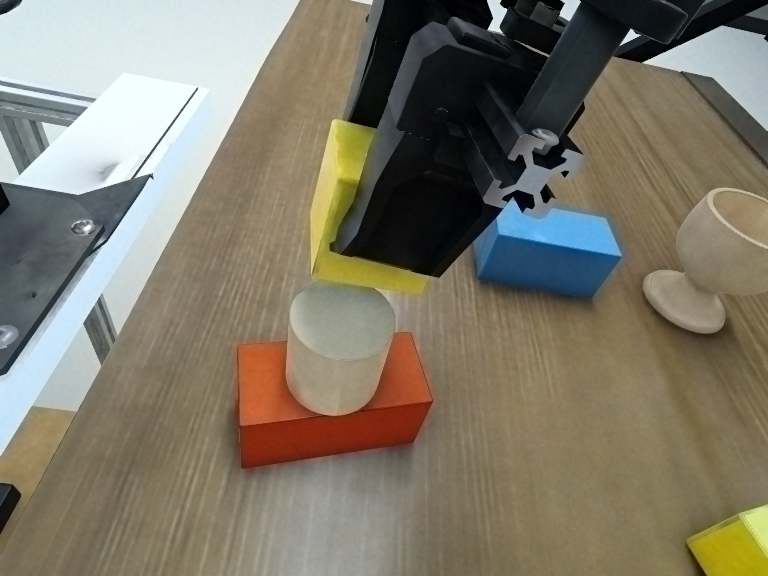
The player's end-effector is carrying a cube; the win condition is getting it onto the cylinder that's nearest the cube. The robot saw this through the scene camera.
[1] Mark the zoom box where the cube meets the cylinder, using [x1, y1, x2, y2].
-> [230, 150, 500, 420]
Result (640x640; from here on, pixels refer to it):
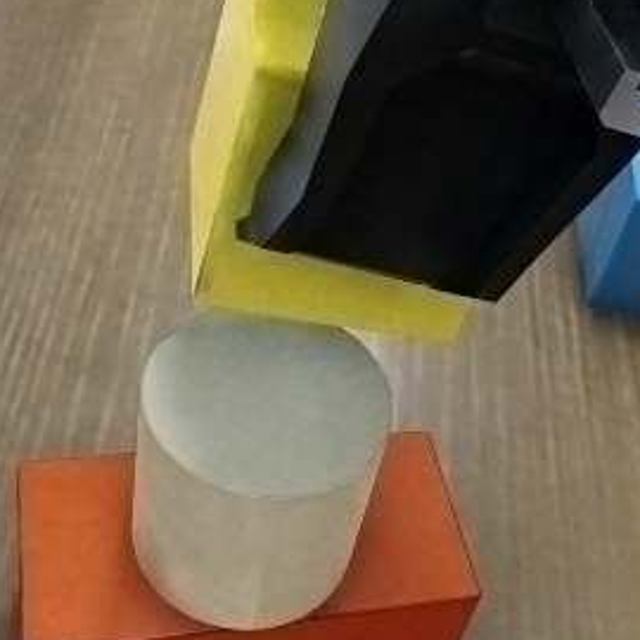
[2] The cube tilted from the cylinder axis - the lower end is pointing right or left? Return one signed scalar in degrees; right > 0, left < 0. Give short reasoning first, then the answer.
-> Lower end at [315, 241]
10 mm back along its center line: [339, 172]
If it were straight, that would be at [328, 175]
The difference has a component of 9.9 px right
At about 9.13 px/mm, that's 9.9 / 9.13 = 1.1 mm
Its back end leans asin(1.1 / 10) = 6° that way, so its lower end points left
=> -6
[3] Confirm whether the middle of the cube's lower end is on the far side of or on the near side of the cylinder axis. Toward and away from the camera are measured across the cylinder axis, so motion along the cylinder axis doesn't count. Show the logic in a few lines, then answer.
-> Lower end at [315, 241], cylinder at [269, 391]
Gap along the axis ≈ 14.3 mm
Pushed straight on, it lands at [298, 325]
Its miss has a component of 70.8 px to the far side
Scale that way ≈ 6.16 px/mm
Offset = 70.8 / 6.16 = 11.5 mm
=> far side
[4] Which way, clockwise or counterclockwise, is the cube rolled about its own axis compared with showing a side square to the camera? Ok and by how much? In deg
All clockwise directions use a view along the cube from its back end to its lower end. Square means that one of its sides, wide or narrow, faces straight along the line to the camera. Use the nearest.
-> 17 deg counterclockwise
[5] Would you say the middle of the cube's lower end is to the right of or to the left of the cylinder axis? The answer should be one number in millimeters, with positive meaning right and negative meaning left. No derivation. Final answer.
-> 1.9
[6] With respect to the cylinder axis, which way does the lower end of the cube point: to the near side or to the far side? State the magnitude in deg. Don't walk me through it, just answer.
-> 6 deg to the near side
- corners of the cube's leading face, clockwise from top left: [188, 146], [414, 187], [454, 346], [190, 309]
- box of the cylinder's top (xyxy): [140, 300, 392, 497]
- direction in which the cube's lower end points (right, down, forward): [-0.29, 0.72, 0.63]
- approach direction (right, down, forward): [-0.18, 0.67, 0.72]
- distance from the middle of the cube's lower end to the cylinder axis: 11.6 mm
